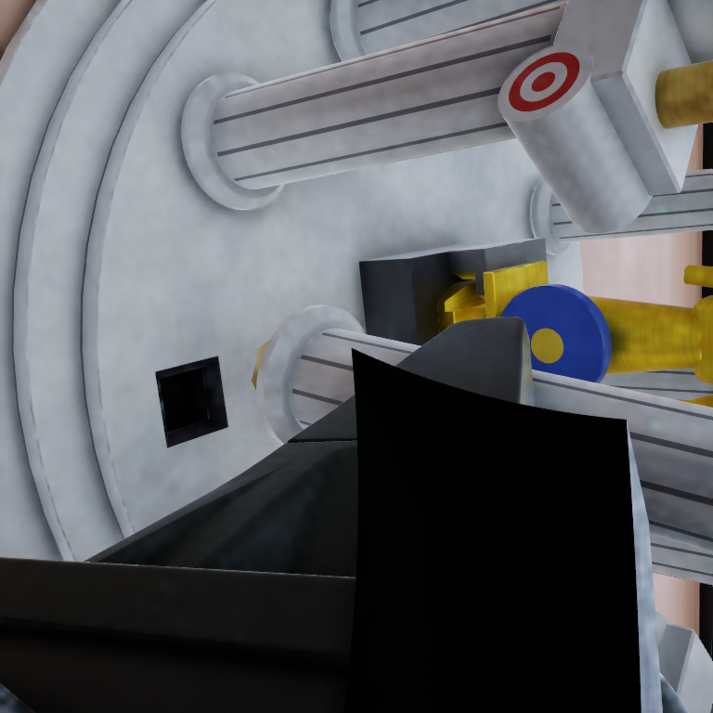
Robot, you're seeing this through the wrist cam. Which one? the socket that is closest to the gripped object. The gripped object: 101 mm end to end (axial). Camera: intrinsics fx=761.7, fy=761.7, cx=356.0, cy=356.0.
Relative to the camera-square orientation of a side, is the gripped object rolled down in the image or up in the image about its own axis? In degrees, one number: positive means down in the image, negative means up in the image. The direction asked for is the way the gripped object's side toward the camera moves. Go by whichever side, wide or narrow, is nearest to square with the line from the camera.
+0.7
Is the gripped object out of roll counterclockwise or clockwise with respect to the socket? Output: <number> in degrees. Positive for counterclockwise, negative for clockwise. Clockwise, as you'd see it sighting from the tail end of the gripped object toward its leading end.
-22.3
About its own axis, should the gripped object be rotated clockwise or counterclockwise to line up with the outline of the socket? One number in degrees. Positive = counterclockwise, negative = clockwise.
+22.3
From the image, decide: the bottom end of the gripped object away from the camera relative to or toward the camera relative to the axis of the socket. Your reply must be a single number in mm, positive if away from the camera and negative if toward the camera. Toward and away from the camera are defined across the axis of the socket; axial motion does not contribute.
+5.9
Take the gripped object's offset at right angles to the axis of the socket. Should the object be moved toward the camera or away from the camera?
toward the camera
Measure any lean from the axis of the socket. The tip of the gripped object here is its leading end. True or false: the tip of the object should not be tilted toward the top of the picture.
True
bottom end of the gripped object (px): (268, 366)
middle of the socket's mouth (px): (193, 400)
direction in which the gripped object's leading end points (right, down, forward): [-0.72, -0.15, 0.68]
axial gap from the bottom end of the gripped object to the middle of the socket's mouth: 14.8 mm
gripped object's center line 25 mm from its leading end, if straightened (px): (364, 373)
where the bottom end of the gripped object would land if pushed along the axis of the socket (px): (221, 363)
